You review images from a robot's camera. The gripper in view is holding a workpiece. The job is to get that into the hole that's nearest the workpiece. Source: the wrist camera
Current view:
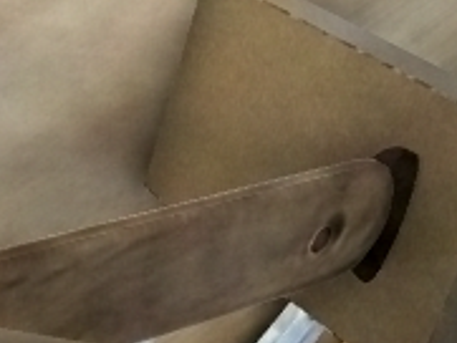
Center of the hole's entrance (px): (375, 210)
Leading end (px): (367, 209)
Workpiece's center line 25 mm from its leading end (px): (298, 228)
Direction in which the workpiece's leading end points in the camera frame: [0.72, -0.13, 0.68]
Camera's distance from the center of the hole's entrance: 24.8 cm
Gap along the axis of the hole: 2.9 mm
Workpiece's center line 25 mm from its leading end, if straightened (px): (288, 219)
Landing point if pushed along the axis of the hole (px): (376, 208)
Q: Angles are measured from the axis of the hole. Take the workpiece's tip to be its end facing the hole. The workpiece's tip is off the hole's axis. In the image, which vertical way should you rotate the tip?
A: Down
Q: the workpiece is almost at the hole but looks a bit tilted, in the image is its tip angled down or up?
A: its tip is angled up.
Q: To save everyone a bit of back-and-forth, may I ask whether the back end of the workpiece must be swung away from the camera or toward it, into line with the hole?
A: Away
